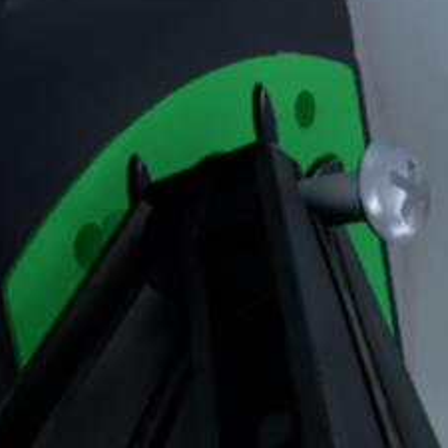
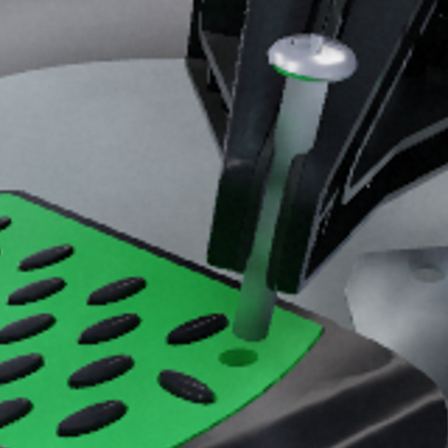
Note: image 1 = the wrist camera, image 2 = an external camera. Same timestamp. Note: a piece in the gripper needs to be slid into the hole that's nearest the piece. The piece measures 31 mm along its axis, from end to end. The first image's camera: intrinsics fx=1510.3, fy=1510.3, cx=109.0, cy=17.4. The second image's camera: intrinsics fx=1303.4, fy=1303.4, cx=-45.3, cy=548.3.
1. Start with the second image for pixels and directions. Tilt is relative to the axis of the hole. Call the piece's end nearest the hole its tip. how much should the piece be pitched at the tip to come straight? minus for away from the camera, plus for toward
+6.8°
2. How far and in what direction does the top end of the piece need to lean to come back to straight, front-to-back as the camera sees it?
6.8° away from the camera
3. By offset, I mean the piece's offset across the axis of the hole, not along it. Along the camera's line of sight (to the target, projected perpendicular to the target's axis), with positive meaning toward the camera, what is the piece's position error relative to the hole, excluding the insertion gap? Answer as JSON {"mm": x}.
{"mm": 1.1}
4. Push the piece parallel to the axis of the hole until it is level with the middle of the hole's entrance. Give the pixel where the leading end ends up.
(250,362)
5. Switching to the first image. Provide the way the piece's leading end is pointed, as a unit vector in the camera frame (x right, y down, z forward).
[-0.68, 0.21, 0.70]
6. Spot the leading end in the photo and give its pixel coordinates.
(117,233)
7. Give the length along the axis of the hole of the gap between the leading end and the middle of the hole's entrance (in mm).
3.6 mm
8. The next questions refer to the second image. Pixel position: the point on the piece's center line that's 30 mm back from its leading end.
(313,53)
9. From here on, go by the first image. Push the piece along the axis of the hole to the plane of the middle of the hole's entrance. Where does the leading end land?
(85,230)
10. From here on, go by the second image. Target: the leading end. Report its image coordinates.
(249,332)
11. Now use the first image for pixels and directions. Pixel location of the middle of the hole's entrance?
(90,247)
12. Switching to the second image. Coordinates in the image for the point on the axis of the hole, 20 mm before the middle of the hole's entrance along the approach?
(235,178)
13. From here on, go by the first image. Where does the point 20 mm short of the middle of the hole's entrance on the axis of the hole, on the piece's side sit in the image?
(282,266)
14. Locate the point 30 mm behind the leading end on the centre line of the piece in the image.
(398,190)
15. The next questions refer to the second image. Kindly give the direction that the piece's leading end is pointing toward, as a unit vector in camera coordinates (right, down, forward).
[-0.04, 0.72, 0.69]
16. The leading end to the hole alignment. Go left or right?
Left
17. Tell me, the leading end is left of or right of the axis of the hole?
Right
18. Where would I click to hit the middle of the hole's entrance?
(238,357)
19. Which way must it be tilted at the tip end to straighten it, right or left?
right
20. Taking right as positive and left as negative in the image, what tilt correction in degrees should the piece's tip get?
11.3°
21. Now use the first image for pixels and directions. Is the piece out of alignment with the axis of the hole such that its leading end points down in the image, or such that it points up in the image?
Down
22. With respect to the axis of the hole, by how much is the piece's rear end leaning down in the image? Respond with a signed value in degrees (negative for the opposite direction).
-9.5
